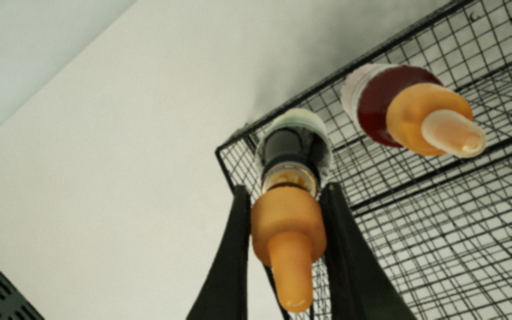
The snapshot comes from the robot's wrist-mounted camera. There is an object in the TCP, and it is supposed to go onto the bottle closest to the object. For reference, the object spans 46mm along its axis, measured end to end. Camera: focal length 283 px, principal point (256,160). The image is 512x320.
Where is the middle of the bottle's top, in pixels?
(287,205)
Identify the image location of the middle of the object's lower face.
(285,215)
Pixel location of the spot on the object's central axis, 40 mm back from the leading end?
(294,293)
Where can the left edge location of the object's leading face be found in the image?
(250,213)
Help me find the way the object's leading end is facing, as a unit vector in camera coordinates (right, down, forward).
[0.01, -0.49, 0.87]
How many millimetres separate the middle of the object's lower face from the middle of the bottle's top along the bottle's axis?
9.6 mm
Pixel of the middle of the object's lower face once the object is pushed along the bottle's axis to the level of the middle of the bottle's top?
(286,205)
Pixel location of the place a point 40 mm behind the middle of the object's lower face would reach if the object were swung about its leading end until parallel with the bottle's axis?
(277,275)
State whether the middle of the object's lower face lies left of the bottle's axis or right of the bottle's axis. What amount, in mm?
Left, 0.4 mm
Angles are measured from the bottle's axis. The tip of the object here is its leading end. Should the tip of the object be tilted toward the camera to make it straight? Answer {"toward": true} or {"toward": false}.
{"toward": false}
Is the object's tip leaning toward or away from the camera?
It's leaning toward the camera.
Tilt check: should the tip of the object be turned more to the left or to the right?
right
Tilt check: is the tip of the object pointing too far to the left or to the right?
left
